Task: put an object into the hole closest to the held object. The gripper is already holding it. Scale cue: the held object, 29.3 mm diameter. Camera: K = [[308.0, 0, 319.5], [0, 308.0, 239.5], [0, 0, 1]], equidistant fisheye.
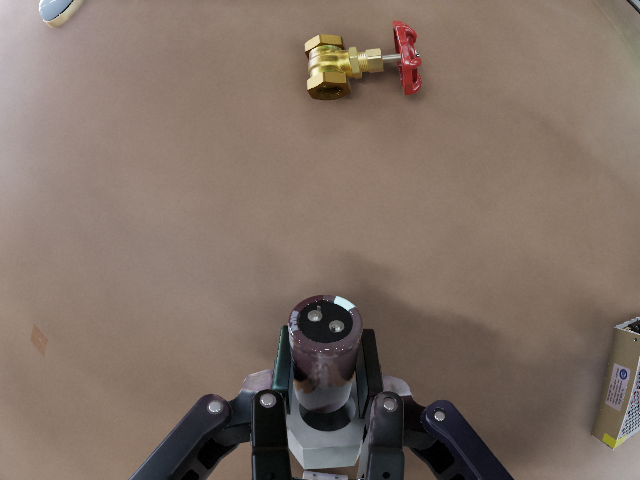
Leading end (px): [322, 389]
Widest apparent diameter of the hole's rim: 56 px
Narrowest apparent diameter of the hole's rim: 46 px
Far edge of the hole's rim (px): [328, 385]
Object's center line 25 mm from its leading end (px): [323, 366]
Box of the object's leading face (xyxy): [295, 366, 350, 414]
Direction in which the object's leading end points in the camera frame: [-0.01, 0.81, 0.59]
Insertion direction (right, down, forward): [-0.01, 0.89, 0.46]
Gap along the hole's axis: 9.7 mm
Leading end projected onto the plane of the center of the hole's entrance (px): [322, 399]
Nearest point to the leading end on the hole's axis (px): [327, 398]
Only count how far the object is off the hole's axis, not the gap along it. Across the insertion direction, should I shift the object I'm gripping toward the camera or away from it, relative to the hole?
I should shift it toward the camera.
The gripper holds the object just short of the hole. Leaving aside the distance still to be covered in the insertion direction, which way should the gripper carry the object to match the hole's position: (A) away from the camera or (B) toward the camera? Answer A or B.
B
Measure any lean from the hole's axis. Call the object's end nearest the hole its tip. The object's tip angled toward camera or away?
away
